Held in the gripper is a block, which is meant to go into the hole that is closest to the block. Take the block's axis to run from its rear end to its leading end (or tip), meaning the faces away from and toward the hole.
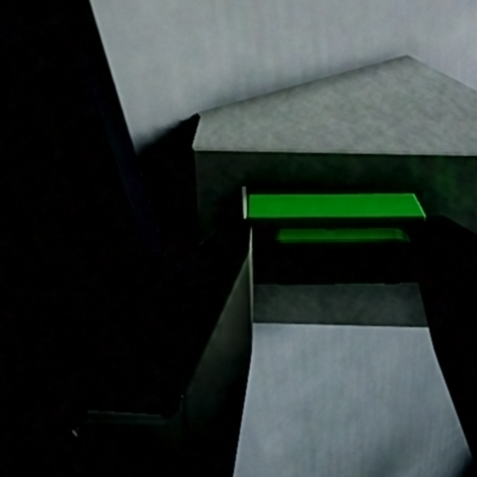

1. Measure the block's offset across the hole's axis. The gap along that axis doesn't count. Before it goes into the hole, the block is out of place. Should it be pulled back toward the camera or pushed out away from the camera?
Pushed out

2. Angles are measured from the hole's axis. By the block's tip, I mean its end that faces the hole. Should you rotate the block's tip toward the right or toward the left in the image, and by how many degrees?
Toward the right, 3°

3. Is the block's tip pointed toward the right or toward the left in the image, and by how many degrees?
Toward the left, 3°

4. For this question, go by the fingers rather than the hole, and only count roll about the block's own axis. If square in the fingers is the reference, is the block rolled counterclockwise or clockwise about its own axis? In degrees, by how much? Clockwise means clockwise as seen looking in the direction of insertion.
Clockwise, 1°

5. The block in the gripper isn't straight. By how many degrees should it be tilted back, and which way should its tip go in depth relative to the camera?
6°, tip toward the camera

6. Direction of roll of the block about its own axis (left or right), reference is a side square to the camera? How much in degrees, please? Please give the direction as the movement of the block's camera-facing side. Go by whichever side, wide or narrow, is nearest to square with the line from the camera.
Right, 11°
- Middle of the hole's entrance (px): (331, 227)
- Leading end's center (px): (331, 225)
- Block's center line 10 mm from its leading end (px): (337, 256)
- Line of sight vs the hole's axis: 37°
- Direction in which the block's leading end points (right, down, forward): [-0.01, -0.33, 0.94]

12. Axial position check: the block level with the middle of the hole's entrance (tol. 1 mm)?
No
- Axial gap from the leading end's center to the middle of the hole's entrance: 6.7 mm
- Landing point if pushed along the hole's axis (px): (329, 203)
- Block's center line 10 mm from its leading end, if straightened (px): (334, 262)
